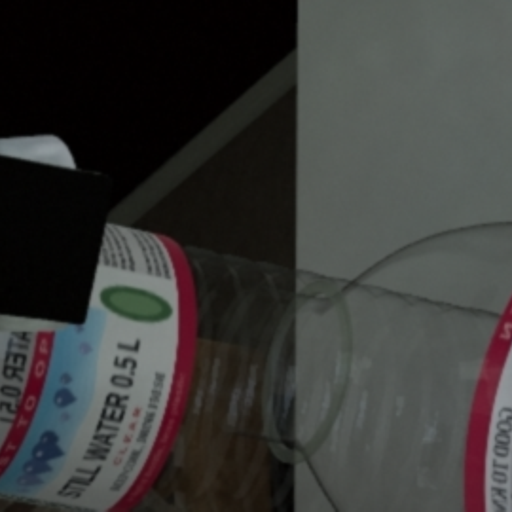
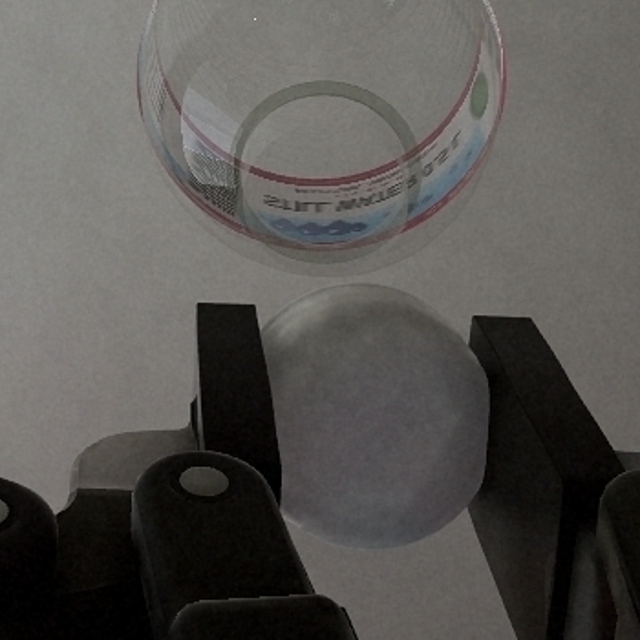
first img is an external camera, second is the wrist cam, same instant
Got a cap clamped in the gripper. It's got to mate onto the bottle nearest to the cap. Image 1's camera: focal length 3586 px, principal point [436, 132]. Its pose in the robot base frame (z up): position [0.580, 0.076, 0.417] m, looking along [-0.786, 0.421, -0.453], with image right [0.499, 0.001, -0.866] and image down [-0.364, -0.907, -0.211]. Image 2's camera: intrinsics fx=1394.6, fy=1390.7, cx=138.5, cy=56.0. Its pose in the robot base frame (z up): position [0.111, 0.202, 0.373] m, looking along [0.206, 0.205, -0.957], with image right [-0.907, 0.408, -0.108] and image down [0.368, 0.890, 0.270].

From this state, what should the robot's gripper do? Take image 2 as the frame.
Tilt the cap's back end 6° to the left and 14° away from the viewer, pivoting on its leading end. Move the cap 2 mm to the left and 13 mm toward the viewer. Then guide it straight on.
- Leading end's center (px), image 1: [59, 232]
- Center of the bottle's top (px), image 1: [242, 358]
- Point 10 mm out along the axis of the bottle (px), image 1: [182, 346]
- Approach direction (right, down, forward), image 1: [0.87, 0.21, 0.45]
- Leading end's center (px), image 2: [357, 401]
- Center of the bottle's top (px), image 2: [325, 201]
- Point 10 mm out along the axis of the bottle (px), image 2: [326, 229]
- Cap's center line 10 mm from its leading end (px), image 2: [369, 425]
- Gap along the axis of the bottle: 31 mm
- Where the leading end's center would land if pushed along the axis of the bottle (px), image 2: [347, 286]
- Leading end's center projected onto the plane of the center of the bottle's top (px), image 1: [250, 274]
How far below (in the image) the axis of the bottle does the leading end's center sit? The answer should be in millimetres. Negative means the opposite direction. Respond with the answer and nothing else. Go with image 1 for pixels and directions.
-13
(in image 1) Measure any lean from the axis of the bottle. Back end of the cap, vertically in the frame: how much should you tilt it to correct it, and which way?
14°, up
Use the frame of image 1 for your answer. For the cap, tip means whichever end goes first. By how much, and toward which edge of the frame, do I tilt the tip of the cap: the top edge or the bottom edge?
14° toward the bottom edge
